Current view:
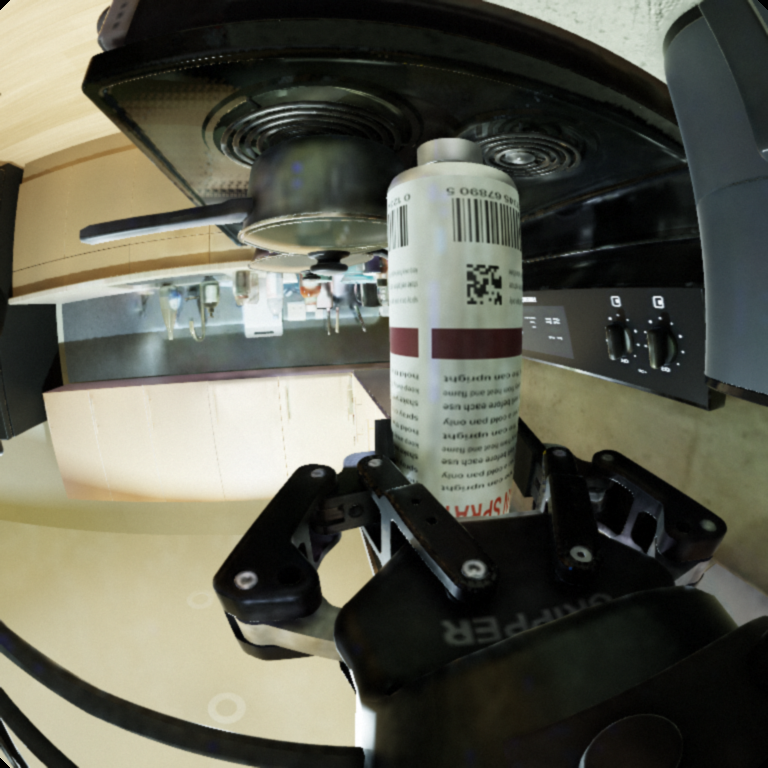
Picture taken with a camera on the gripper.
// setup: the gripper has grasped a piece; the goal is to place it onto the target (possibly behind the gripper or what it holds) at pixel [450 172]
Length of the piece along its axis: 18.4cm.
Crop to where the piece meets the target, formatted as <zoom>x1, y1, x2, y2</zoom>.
<zoom>250, 50, 590, 390</zoom>
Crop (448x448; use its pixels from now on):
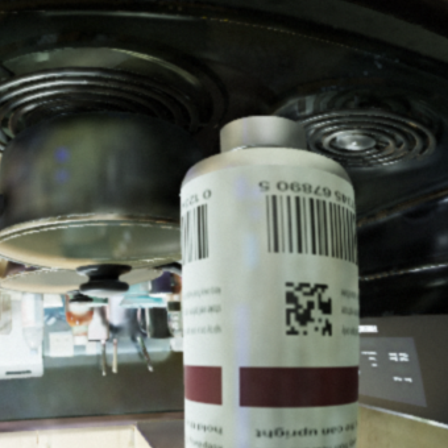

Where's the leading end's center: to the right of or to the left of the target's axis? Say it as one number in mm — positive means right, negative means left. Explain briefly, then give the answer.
Leading end at [266, 176], target at [264, 161]
Gap along the axis ≈ 3.6 mm
Pushed straight on, it lands at [265, 166]
Its miss has a component of 0.8 px right
Scale that way ≈ 3.27 px/mm
Offset = 0.8 / 3.27 = 0.2 mm
Answer: 0.2

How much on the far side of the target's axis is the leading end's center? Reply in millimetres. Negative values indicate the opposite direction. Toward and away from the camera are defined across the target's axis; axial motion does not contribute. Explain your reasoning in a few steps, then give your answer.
Leading end at [266, 176], target at [264, 161]
Gap along the axis ≈ 3.6 mm
Pushed straight on, it lands at [265, 166]
Its miss has a component of 5.0 px to the far side
Scale that way ≈ 1.12 px/mm
Offset = 5.0 / 1.12 = 4.5 mm
Answer: 4.5
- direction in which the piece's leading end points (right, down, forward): [-0.02, -0.98, -0.19]
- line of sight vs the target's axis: 69 degrees
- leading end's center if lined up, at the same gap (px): [265, 171]
